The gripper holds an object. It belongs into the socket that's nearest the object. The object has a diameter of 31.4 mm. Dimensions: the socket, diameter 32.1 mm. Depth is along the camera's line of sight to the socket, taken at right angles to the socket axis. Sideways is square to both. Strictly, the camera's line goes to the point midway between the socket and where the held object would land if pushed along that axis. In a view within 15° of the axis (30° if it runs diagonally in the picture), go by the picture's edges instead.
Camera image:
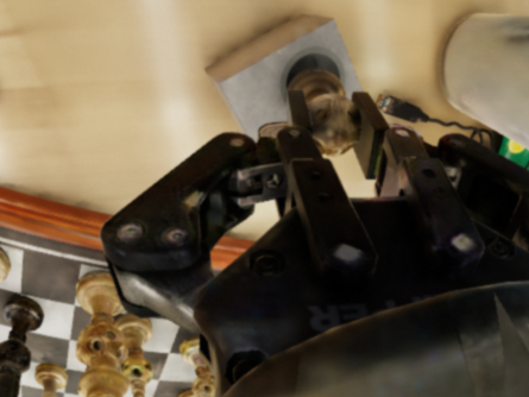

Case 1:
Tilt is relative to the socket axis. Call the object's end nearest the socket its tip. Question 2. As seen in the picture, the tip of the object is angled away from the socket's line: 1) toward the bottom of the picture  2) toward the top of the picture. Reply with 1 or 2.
2
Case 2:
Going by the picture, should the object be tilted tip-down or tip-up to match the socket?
tip-down
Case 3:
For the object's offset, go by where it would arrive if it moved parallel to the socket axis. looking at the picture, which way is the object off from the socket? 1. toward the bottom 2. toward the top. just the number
1
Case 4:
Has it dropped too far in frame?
Yes
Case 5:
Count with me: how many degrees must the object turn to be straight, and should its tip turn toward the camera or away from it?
15 degrees, toward the camera.
